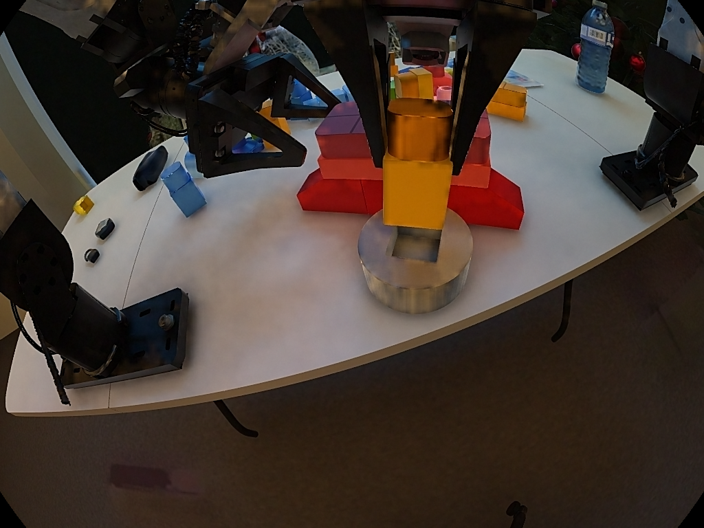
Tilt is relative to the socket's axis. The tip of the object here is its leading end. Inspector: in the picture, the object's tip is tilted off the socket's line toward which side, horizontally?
Left
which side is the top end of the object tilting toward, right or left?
right
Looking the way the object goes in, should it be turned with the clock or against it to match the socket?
With it
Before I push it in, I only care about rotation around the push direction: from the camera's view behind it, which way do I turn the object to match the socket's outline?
Clockwise
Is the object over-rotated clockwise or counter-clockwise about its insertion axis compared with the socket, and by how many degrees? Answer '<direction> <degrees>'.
counter-clockwise 8
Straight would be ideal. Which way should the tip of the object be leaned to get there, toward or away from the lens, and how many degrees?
Away from the lens, 6°
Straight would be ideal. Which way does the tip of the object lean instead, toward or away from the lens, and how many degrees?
Toward the lens, 6°
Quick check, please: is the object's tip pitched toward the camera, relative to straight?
Yes
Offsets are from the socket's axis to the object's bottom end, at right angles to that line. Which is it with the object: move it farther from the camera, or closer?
Move it farther from the camera, 2.3 mm.
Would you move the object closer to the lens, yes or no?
No
